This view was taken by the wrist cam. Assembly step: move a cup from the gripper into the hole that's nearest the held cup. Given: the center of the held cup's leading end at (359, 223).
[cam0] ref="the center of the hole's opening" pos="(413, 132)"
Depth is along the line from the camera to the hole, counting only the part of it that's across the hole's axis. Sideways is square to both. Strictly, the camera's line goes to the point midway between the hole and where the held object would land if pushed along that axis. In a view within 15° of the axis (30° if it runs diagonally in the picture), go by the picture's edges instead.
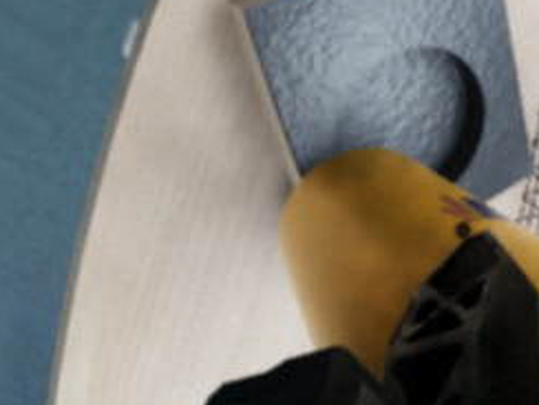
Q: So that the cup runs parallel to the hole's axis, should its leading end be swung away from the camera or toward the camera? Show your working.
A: If it were straight, the cup would be seen about 40° from end-on
It's seen about 36° from end-on
Its tail end leans 40 - 36 = 4° toward the camera, so its leading end points away from the camera
Answer: toward

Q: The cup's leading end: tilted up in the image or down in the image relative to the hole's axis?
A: up

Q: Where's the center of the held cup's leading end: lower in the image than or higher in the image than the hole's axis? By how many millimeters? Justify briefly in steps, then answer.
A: Leading end at (359, 223), hole at (413, 132)
Gap along the axis ≈ 3.8 mm
Pushed straight in, it lands at (354, 218)
Its miss has a component of 104.2 px down in the image
Scale that way ≈ 2.85 px/mm
Offset = 104.2 / 2.85 = 36.6 mm
Answer: 36.6 mm lower
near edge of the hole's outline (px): (359, 78)
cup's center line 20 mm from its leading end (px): (382, 252)
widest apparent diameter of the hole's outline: 176 px
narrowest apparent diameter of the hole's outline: 140 px
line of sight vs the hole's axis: 38 deg
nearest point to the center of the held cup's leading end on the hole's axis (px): (418, 136)
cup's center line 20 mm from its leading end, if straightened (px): (386, 252)
